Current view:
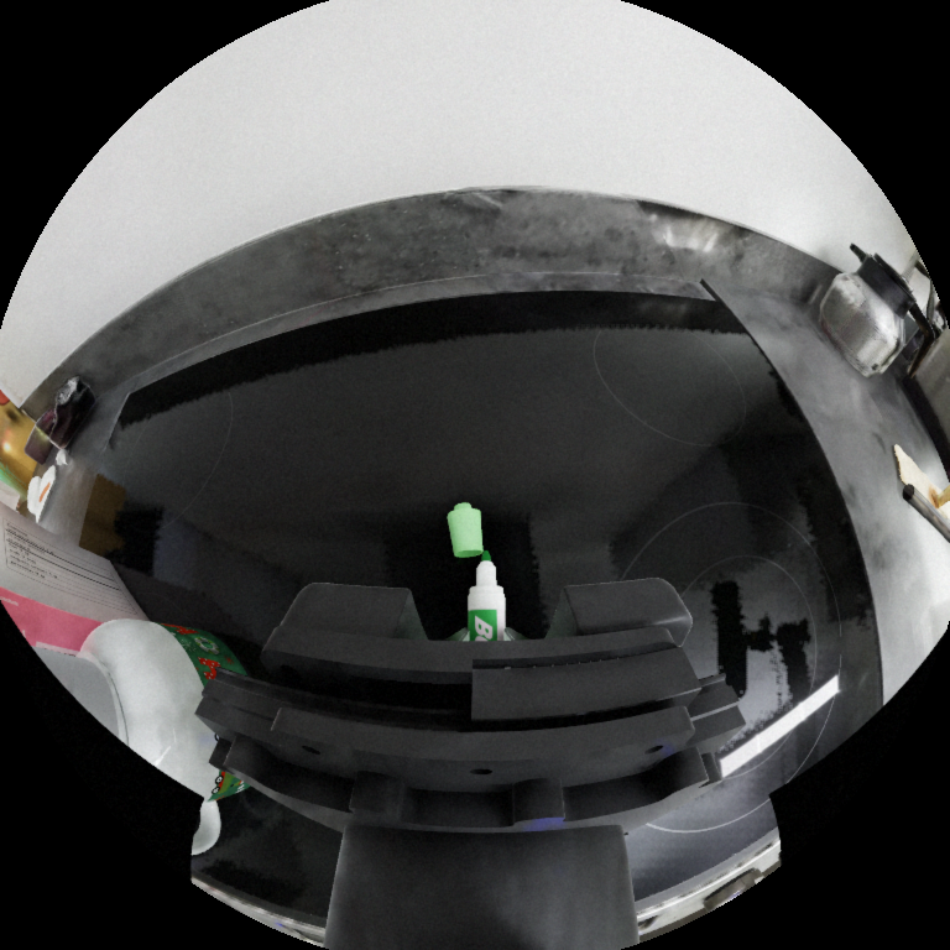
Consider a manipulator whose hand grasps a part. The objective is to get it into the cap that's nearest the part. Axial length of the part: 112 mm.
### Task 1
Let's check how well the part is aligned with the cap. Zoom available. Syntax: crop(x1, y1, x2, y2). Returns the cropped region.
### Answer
crop(420, 480, 550, 610)
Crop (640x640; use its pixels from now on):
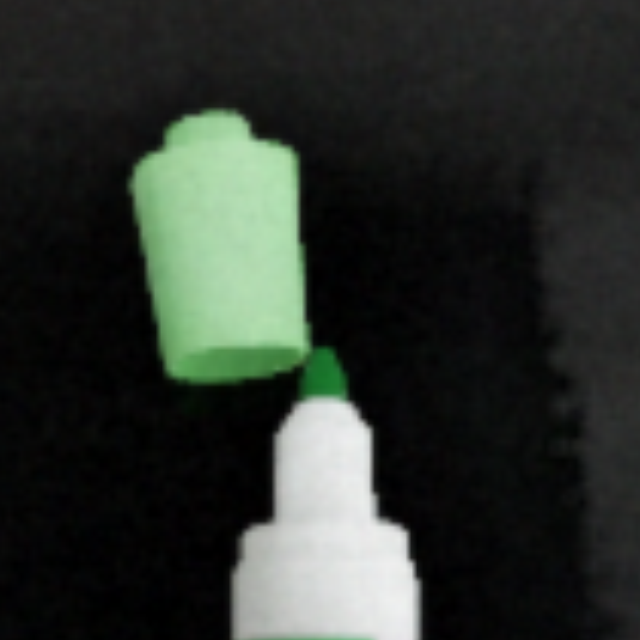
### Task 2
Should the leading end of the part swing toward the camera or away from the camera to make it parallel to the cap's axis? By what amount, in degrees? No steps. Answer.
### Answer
Toward, 2 deg
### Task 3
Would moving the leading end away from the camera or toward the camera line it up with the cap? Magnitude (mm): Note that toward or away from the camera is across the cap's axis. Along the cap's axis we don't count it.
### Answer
Unclear from this view: somewhere between 12.0 mm away and 24.0 mm away. I'd look again from closer, or from another side.
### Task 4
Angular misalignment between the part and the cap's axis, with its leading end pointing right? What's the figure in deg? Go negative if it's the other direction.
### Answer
7
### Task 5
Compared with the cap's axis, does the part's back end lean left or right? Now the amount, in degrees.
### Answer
Left, 7 deg
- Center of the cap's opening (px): (237, 363)
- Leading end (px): (322, 348)
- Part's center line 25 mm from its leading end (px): (325, 593)
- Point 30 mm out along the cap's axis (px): (273, 634)
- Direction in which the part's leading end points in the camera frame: [0.00, -0.87, 0.49]
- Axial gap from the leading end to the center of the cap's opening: 3.2 mm
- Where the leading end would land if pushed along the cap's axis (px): (318, 318)
